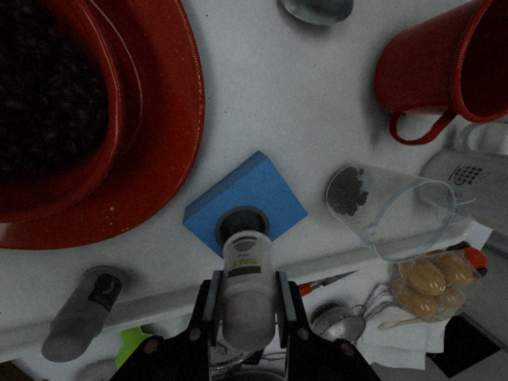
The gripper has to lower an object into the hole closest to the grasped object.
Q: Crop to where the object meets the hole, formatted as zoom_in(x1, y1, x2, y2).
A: zoom_in(150, 161, 370, 381)
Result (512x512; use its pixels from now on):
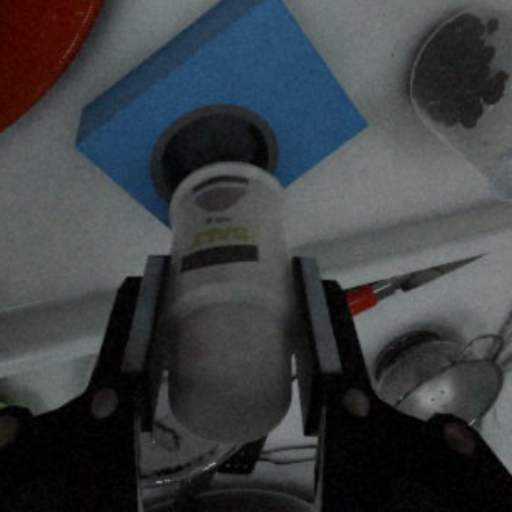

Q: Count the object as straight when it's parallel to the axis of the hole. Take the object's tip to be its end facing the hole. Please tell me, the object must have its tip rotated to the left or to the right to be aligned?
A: To the left.

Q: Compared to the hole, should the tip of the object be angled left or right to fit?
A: Left.

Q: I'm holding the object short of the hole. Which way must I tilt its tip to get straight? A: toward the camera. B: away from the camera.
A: A

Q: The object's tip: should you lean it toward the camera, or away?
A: toward

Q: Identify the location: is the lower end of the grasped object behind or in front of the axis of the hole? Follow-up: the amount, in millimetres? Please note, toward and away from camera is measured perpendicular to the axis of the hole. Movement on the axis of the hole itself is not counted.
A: Behind, 4.1 mm

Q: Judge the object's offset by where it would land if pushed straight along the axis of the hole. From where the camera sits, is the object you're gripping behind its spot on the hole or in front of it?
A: Behind

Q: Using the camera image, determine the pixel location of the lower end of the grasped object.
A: (230, 210)

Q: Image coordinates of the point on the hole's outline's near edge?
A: (201, 117)

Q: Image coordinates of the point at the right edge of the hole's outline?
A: (267, 145)

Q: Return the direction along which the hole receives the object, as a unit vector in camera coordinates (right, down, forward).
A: [-0.23, -0.36, 0.90]

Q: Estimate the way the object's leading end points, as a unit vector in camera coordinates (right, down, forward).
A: [-0.03, -0.36, 0.93]

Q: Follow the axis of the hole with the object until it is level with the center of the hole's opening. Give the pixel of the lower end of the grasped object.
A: (217, 170)

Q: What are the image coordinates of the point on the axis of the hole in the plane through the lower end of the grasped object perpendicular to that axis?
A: (228, 202)

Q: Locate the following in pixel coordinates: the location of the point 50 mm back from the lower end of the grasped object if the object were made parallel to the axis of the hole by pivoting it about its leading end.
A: (266, 328)
